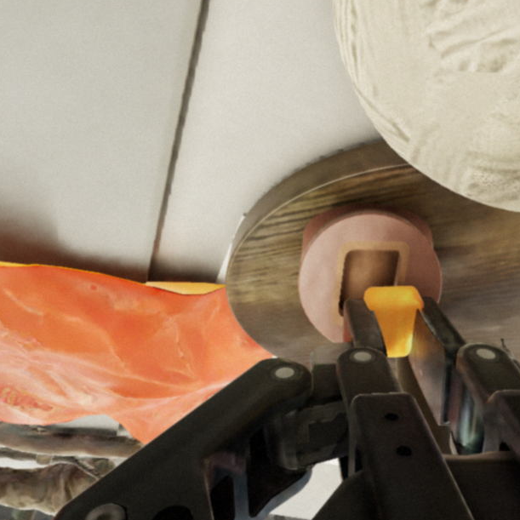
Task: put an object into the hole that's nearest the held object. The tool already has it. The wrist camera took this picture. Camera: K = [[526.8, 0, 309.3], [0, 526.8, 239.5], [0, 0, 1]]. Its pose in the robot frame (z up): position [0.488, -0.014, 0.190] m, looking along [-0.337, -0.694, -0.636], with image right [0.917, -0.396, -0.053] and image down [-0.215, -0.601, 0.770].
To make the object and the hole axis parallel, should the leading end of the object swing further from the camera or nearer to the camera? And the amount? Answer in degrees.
Further, 18°
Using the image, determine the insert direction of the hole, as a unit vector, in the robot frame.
[-0.24, -0.59, -0.77]
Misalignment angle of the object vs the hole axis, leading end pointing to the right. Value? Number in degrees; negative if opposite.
0
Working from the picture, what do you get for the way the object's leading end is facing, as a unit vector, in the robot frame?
[-0.23, -0.30, -0.93]
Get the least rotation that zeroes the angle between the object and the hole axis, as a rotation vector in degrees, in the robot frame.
[-18, 3, 3]
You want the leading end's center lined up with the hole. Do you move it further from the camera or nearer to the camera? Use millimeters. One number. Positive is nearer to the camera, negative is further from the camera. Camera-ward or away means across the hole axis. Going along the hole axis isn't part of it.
7
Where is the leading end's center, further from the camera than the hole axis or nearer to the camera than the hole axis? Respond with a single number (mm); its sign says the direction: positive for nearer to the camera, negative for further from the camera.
-7
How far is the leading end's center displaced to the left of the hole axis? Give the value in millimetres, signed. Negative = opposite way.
-3
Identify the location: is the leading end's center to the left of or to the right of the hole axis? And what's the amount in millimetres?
Right, 3 mm
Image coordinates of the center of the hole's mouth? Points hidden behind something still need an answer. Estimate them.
(369, 284)
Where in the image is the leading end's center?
(385, 310)
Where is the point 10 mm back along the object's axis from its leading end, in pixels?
(390, 330)
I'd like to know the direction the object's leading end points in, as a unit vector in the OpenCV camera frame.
[-0.04, -0.48, 0.88]
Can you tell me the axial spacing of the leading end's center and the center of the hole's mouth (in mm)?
8 mm
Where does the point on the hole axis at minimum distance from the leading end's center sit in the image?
(371, 291)
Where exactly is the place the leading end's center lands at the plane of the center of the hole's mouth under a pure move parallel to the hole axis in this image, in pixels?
(383, 302)
